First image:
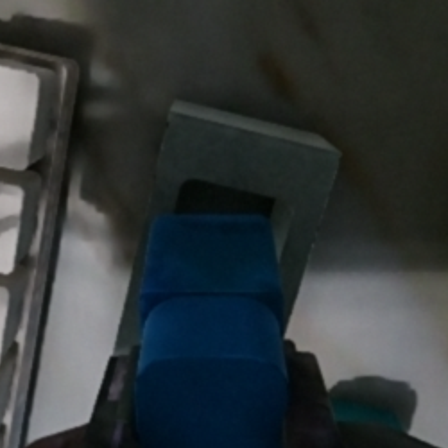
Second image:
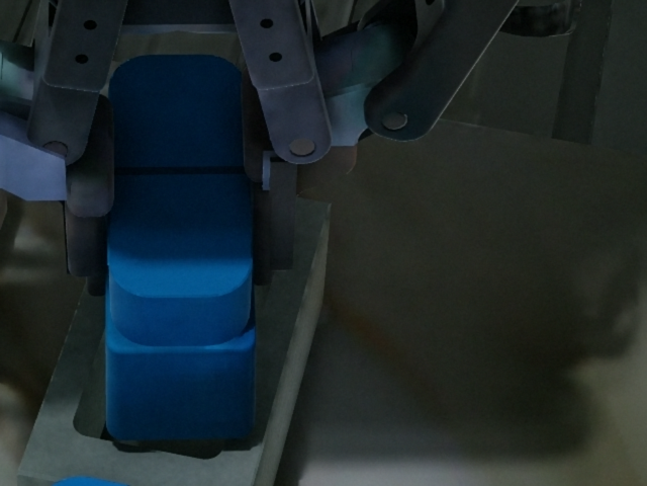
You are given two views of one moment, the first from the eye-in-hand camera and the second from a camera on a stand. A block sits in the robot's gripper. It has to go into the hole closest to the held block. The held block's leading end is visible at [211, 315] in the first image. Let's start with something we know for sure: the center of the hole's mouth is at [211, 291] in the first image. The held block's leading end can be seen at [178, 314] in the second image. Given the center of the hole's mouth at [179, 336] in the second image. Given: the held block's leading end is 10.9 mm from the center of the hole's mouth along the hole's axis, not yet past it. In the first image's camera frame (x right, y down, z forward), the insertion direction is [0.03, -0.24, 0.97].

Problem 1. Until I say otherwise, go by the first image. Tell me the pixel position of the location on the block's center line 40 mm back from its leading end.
[211, 418]
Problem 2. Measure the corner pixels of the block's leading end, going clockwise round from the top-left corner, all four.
[150, 214], [272, 213], [265, 403], [159, 402]
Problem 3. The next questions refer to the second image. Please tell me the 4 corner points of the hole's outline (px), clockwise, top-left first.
[142, 220], [281, 246], [218, 462], [68, 432]
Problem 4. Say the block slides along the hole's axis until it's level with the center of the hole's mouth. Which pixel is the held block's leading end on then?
[178, 345]
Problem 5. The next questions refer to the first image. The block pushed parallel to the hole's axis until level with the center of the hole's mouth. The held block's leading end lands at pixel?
[211, 299]
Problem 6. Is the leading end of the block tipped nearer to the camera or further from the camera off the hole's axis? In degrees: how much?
nearer, 9°
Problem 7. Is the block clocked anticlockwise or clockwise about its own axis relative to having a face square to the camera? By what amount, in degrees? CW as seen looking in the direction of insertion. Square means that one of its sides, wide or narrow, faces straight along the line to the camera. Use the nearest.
0°
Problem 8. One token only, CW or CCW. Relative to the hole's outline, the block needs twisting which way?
CW
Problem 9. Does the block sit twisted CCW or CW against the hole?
It sits twisted 15° CCW.
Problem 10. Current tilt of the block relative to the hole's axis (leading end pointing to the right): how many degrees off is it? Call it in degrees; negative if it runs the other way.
1
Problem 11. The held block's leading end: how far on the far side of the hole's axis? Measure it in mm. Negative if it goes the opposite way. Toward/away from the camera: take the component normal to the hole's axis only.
3
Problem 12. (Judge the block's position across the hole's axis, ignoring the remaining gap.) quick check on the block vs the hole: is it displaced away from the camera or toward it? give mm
away from the camera, 3 mm
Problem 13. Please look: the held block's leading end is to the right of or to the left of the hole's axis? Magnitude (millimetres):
0 mm
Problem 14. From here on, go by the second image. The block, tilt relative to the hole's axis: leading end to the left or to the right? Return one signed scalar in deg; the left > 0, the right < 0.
-1
